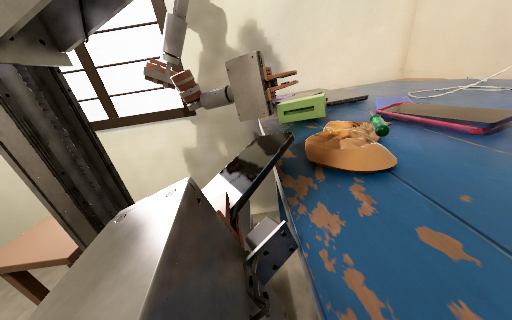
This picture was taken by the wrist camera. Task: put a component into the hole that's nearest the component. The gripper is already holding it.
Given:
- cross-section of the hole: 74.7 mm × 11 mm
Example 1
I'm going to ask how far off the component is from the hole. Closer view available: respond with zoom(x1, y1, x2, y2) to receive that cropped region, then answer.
zoom(210, 50, 370, 210)
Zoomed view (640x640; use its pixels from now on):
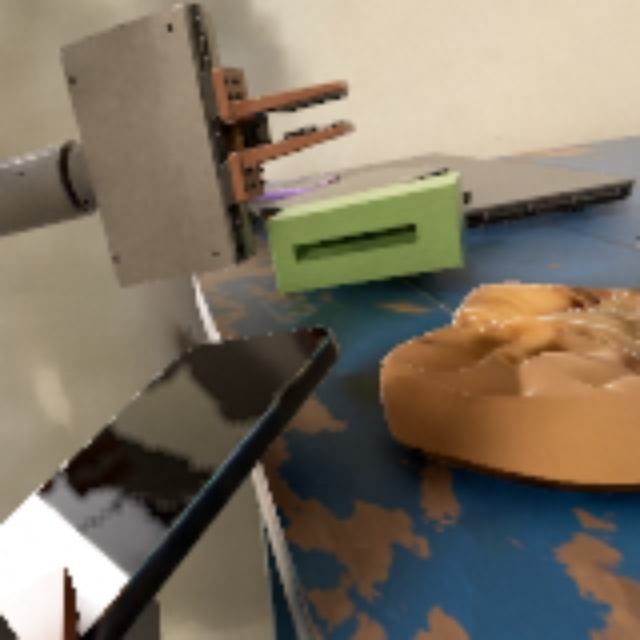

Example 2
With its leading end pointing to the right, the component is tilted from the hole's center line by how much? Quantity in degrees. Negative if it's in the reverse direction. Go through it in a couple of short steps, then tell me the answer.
Leading end at (264, 345)
50 mm back along its center line: (199, 415)
If it were straight, that would be at (220, 394)
The difference has a component of 23.0 px to the left
At about 2.68 px/mm, that's 23.0 / 2.68 = 8.6 mm
Its rear end leans asin(8.6 / 50) = 10° that way, so its leading end points to the right
Answer: +10

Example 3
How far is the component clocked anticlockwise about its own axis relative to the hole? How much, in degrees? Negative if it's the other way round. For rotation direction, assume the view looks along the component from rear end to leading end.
+6

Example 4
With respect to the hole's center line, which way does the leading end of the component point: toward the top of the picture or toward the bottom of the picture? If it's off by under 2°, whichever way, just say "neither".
Up

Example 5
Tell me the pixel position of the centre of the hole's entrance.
(353, 244)

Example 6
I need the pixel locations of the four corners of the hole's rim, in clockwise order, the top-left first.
(292, 246), (415, 223), (418, 242), (295, 263)

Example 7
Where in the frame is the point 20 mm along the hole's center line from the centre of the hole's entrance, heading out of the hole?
(346, 251)

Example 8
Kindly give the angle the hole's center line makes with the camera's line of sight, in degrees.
17°

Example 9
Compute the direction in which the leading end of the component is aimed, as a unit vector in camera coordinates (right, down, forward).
[0.54, -0.59, 0.61]

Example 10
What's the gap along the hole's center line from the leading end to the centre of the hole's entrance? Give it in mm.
Can't tell exactly from this far: roughly 164 to 210 mm. A closer look would settle it.

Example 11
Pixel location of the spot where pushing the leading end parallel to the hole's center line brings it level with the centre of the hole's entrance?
(353, 244)
